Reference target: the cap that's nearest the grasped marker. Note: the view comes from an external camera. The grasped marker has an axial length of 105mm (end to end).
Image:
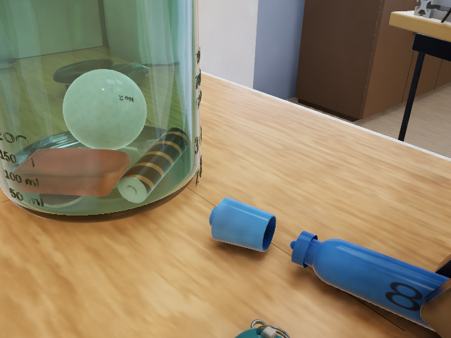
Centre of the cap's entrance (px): [269, 233]
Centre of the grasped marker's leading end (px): [290, 243]
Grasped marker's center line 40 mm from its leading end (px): [397, 286]
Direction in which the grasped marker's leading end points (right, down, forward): [-0.84, -0.28, 0.47]
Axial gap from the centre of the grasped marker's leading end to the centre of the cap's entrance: 9.5 mm
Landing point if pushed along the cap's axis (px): [267, 236]
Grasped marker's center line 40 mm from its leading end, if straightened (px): [400, 278]
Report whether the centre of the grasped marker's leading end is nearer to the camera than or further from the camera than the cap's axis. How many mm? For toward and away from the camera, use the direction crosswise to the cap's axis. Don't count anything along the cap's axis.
Nearer, 1.7 mm
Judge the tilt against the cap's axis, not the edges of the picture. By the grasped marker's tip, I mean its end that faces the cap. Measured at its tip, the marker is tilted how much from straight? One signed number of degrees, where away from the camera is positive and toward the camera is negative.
+4°
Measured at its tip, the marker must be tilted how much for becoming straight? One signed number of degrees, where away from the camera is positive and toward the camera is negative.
-4°
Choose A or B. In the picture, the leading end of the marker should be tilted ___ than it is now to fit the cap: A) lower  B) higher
A
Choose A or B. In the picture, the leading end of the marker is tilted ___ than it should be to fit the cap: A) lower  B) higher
B
